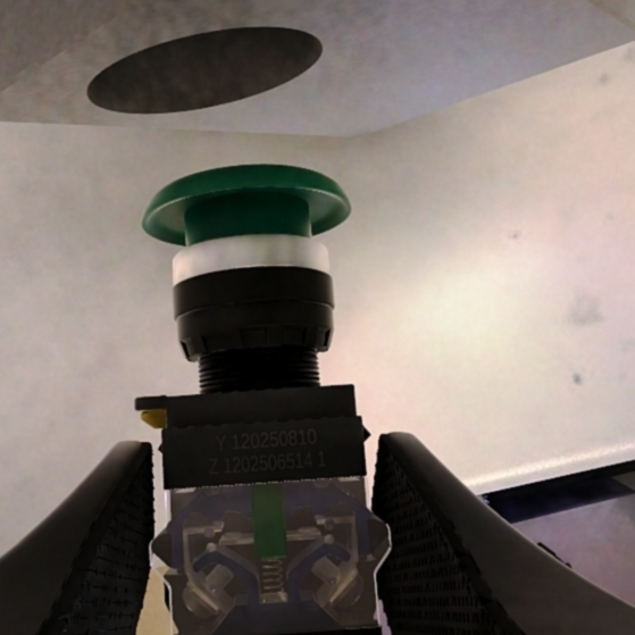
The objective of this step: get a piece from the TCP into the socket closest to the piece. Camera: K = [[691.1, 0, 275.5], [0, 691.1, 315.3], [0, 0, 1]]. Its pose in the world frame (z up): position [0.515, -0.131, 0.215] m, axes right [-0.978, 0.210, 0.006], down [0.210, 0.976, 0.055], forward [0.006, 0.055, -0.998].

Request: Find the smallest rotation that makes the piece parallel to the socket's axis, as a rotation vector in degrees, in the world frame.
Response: [-12, 0, 8]

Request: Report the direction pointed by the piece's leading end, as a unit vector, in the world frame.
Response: [-0.14, -0.97, -0.21]

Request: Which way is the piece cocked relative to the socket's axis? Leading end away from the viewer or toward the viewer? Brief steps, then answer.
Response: If it were straight, the piece would be seen about 83° from end-on
It's seen about 71° from end-on
Its rear end leans 83 - 71 = 12° toward the viewer, so its leading end points away from the viewer
Answer: Away

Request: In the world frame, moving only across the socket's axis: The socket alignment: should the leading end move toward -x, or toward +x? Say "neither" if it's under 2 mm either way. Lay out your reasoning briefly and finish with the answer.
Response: Move to the right ≈ -2.9 mm, along [-1.00, 0.00, -0.02]
Move away from the viewer ≈ -2.5 mm, along [0.02, 0.00, -1.00]
x: -2.9 × -1.0 + -2.5 × 0.02 = 2.8 mm
Answer: +x

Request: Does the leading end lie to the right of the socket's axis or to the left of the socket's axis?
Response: Right

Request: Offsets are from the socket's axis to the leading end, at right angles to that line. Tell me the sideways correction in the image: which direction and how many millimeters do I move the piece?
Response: Left, 2.9 mm

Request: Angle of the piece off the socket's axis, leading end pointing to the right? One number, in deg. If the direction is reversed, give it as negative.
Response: 8

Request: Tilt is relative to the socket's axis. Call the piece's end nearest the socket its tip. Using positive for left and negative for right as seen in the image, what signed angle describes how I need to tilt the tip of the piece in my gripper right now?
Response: 8°

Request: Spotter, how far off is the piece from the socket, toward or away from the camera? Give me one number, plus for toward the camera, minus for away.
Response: -2.5 mm

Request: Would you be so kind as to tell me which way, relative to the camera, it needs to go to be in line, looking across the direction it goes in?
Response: Toward the camera
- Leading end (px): [247, 192]
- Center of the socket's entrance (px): [206, 76]
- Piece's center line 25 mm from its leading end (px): [255, 322]
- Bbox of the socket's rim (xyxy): [86, 26, 321, 113]
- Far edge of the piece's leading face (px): [250, 219]
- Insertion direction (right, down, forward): [-0.21, -0.98, -0.06]
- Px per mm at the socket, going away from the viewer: 1.7
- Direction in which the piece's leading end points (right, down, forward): [-0.07, -0.98, 0.16]
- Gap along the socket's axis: 21.8 mm
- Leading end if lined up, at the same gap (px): [231, 193]
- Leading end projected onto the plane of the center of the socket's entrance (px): [222, 77]
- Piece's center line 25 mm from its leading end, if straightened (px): [275, 321]
